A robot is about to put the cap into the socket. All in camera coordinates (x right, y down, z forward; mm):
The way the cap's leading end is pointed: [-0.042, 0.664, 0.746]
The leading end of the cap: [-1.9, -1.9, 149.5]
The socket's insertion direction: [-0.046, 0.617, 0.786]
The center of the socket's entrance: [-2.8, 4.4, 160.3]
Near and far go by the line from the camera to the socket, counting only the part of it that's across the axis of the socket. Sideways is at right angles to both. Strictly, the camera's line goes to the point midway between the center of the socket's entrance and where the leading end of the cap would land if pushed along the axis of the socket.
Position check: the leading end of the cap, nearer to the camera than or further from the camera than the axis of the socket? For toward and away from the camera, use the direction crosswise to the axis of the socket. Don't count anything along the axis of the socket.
Nearer
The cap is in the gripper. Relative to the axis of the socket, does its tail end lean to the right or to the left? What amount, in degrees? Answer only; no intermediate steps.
0°
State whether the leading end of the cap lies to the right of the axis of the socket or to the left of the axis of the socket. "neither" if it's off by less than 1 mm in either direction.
neither
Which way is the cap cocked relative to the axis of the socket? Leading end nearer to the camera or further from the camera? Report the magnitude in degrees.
4° nearer
